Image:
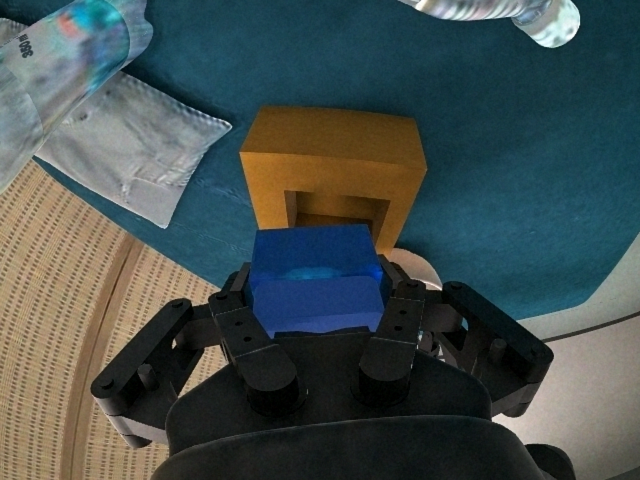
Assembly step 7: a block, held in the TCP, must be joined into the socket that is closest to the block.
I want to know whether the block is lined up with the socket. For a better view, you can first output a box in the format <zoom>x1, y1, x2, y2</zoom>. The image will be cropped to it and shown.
<zoom>150, 100, 430, 380</zoom>
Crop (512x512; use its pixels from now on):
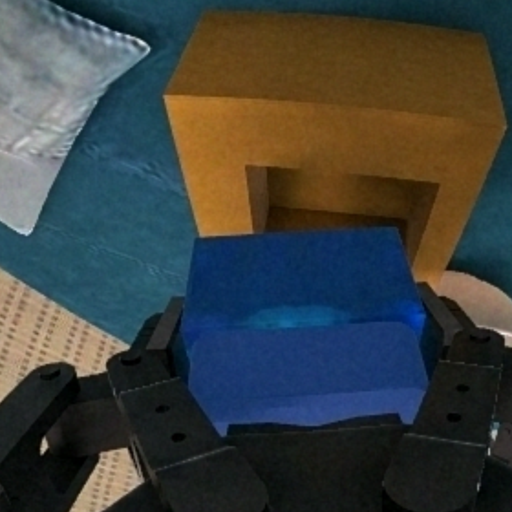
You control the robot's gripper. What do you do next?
Swing the block's back end 9° to the left and 19° away from the viewer, pivoting on its leading end. Twist it 2° clockwise, as seen from its back end. Move the block 10.7 mm to the right and 4.9 mm away from the viewer. Then guide it straight in.
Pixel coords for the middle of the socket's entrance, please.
(337, 230)
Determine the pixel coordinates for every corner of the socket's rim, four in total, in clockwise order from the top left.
(244, 164), (441, 183), (406, 281), (257, 266)
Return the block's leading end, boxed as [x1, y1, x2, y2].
[193, 226, 398, 367]
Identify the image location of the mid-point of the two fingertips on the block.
(301, 321)
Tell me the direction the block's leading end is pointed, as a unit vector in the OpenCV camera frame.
[-0.07, -0.64, 0.77]
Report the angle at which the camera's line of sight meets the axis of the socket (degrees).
55
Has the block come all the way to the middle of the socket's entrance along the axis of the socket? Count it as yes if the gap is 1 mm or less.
no
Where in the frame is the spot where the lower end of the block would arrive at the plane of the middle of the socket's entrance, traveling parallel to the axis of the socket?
(310, 219)
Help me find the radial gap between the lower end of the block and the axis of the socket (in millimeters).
11.8
